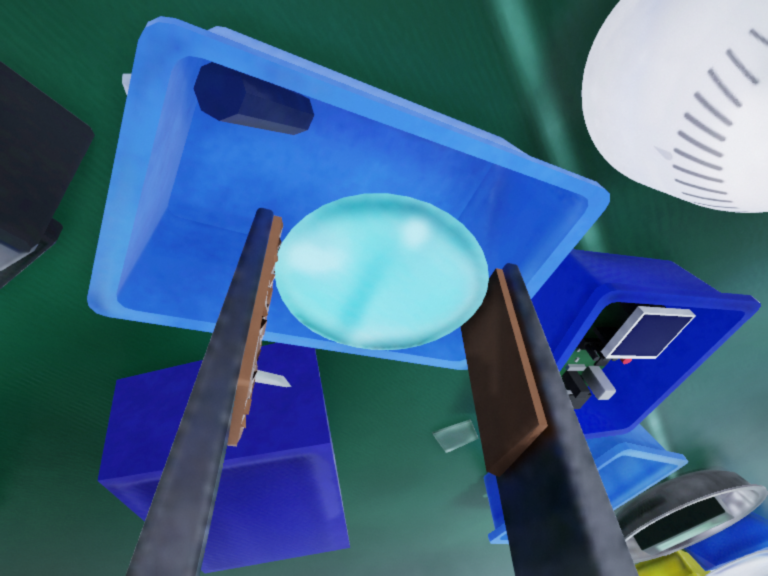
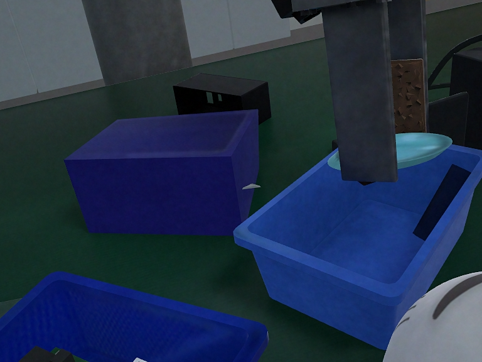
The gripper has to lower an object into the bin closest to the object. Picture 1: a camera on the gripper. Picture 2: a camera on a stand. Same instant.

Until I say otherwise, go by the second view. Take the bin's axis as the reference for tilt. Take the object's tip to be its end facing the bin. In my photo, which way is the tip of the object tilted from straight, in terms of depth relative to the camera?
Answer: Toward the camera
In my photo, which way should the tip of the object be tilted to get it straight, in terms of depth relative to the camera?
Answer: Away from the camera
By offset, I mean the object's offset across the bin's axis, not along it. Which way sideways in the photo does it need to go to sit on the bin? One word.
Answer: left
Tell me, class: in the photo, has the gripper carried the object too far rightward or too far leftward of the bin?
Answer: It has carried it too far rightward.
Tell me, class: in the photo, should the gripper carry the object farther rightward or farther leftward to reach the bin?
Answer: It should carry it farther leftward.
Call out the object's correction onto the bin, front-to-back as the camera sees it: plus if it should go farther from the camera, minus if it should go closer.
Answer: -1.3 mm
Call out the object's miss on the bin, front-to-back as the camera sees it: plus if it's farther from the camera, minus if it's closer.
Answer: +1.3 mm
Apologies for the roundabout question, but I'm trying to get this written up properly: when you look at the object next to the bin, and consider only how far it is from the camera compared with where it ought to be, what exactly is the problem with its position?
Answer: It's too far from the camera
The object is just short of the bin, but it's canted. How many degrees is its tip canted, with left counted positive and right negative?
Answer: -6°
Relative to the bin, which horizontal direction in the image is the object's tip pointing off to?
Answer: Right
